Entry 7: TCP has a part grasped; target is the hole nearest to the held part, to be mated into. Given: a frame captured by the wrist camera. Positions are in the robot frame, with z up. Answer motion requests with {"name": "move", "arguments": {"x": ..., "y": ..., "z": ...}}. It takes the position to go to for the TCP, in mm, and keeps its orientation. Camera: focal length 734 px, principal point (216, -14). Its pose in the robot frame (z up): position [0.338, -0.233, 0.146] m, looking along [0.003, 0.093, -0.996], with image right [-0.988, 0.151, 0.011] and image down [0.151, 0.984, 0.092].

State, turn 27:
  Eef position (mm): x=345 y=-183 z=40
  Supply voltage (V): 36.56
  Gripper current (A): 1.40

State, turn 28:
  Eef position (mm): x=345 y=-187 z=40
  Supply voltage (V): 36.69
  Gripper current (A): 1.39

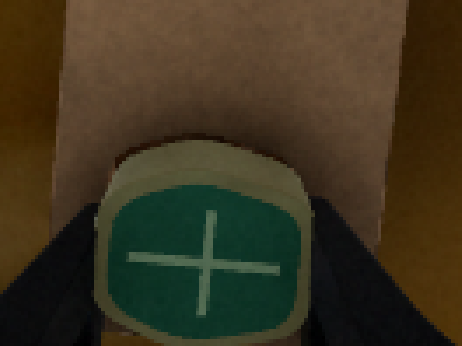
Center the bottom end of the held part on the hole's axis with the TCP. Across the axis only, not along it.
{"name": "move", "arguments": {"x": 346, "y": -186, "z": 40}}

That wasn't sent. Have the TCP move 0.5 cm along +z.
{"name": "move", "arguments": {"x": 345, "y": -187, "z": 45}}

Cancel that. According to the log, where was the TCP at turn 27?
x=345 y=-183 z=40
